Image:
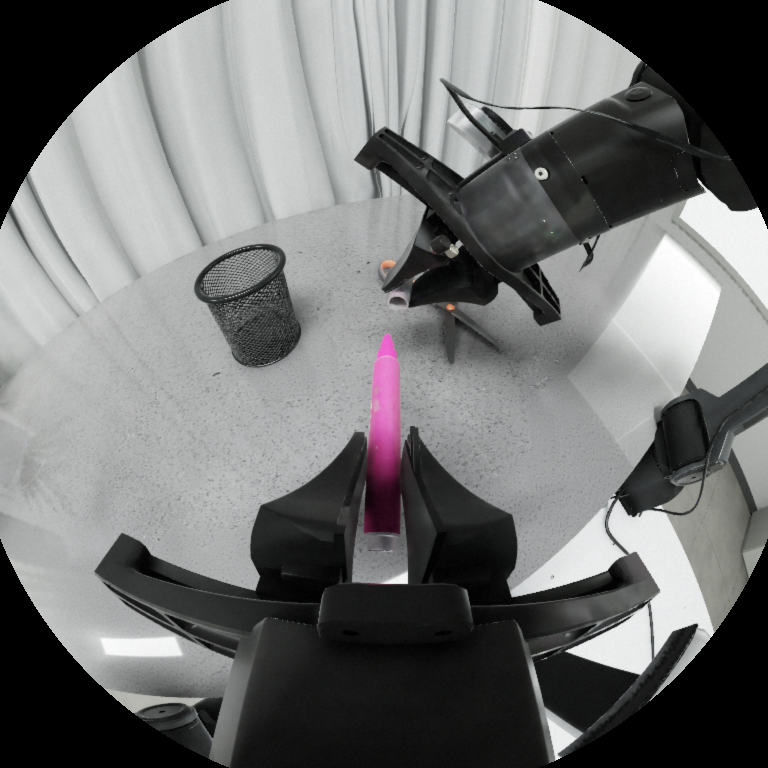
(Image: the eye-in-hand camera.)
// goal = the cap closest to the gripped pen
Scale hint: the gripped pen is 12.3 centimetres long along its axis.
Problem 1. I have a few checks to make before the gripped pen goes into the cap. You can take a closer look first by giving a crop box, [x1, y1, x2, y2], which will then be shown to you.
[340, 280, 450, 390]
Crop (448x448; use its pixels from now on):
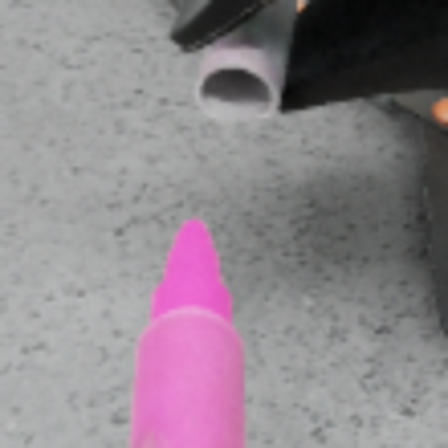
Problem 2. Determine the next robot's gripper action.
Tilt the gripped pen's tail end 7.7° to the left and 7.6° further from the camera, pivoting on its leading end. Shift the gripped pen 2.2 mm to the right and 4.0 mm further from the camera. Then slide it straight in.
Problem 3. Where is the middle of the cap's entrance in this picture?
(235, 94)
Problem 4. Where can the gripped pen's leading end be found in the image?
(193, 221)
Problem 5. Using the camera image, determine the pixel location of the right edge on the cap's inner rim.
(271, 102)
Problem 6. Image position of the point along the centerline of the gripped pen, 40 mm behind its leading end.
(188, 430)
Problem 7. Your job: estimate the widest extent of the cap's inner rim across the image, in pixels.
72 px
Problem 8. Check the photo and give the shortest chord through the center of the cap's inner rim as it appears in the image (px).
52 px
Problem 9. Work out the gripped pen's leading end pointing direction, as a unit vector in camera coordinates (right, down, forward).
[0.03, -0.80, 0.61]
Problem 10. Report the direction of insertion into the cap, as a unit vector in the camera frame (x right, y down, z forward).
[0.18, -0.85, 0.50]
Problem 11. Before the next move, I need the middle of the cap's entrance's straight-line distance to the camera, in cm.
20.5 cm
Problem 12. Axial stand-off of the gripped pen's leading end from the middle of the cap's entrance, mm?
33.8 mm
